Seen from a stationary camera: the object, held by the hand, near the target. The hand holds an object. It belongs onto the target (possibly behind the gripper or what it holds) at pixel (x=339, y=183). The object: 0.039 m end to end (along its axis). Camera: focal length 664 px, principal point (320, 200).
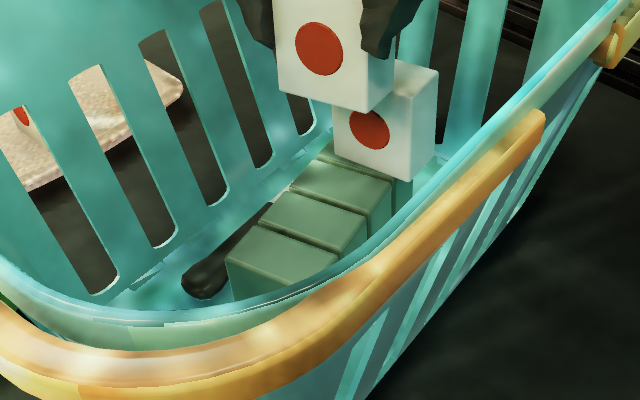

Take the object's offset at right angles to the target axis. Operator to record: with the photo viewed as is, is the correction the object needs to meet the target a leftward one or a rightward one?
Leftward
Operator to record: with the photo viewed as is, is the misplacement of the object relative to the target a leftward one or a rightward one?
Rightward
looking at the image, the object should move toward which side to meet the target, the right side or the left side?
the left side
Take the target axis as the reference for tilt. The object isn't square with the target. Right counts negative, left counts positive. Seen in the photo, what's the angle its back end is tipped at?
-2°
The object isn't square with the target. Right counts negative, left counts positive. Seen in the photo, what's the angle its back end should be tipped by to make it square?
2°
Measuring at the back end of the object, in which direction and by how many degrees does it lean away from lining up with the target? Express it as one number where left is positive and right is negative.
-2°
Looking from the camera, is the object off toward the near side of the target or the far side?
Far side
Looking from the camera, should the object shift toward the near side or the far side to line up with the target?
Near side
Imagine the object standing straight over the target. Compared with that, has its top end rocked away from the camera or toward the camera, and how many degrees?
Away from the camera, 4 degrees.
